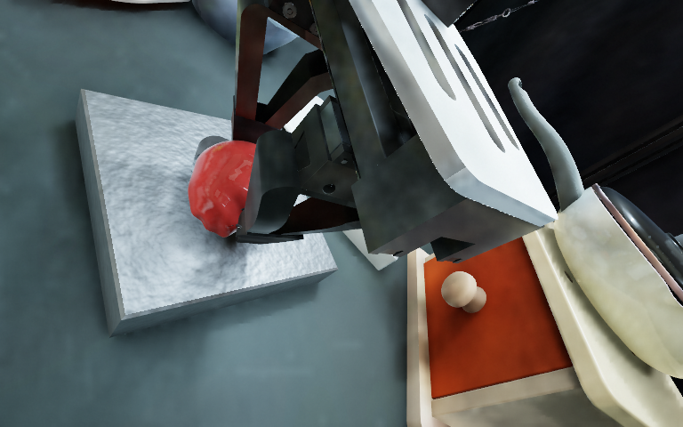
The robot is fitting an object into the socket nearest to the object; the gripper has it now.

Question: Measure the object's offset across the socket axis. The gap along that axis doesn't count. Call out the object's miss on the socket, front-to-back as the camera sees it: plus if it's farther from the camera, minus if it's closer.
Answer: -24 mm
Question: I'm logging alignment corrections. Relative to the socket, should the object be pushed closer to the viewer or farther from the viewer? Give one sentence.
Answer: It should be pushed farther from the viewer.
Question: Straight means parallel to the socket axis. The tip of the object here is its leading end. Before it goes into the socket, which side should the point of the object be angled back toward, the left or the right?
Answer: It should be angled back toward the right.
